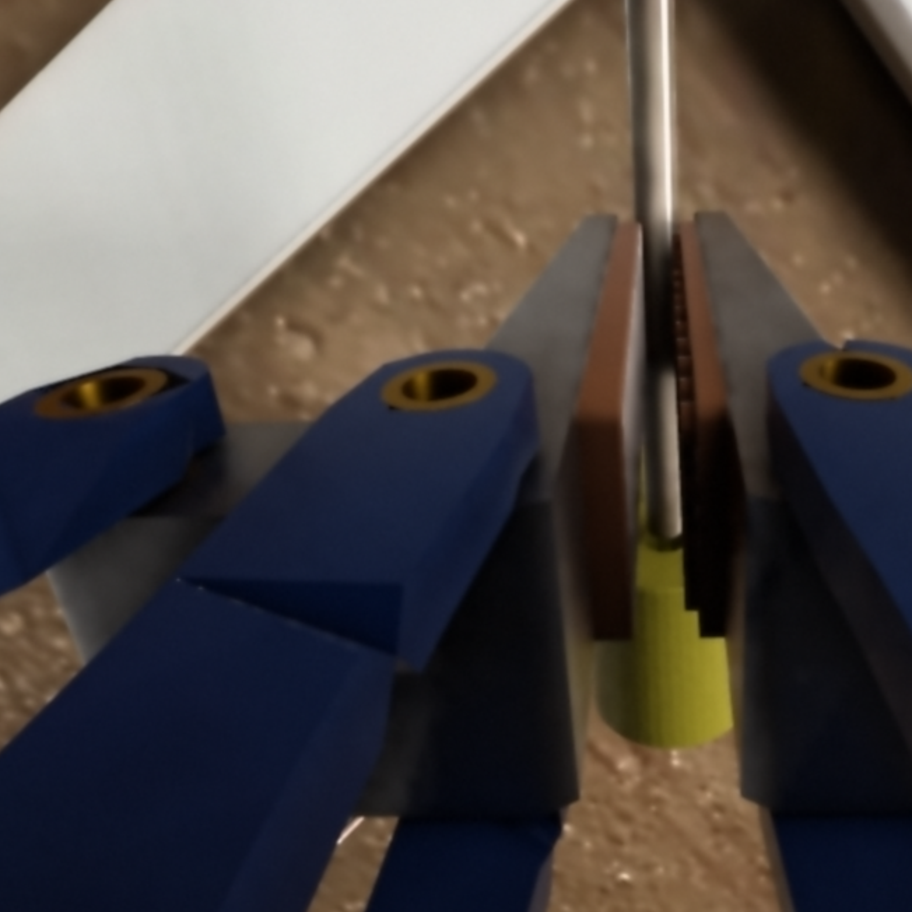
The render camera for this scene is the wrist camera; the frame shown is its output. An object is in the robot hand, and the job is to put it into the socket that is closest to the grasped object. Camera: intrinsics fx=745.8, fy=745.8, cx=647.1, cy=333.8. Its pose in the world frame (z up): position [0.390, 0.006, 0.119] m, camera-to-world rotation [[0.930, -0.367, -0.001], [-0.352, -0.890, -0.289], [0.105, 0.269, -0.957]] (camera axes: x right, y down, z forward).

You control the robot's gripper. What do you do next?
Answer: Swing the object's back end 3° away from the camera, pivoting on its leading end. Then slide it straight in.
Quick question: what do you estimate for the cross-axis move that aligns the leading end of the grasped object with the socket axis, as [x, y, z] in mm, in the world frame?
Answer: [0.1, 0.0, -0.1]
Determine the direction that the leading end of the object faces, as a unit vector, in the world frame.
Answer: [-0.32, -0.95, -0.06]
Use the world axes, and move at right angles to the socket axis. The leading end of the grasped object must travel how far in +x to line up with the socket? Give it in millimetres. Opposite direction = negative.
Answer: 0
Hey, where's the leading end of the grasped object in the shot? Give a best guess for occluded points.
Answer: (664, 529)
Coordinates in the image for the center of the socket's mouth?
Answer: (665, 539)
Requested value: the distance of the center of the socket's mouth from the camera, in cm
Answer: 12.0 cm
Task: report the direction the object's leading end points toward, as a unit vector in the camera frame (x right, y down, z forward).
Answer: [0.03, 0.94, 0.33]
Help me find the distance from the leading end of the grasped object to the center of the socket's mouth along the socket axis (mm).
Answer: 2
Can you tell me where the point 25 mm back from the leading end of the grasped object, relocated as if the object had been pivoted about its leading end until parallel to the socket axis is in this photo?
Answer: (659, 376)
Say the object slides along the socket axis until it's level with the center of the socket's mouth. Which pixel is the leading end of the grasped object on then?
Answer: (665, 539)
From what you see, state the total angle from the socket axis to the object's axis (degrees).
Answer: 3
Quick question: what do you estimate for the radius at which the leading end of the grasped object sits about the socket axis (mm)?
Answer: 0
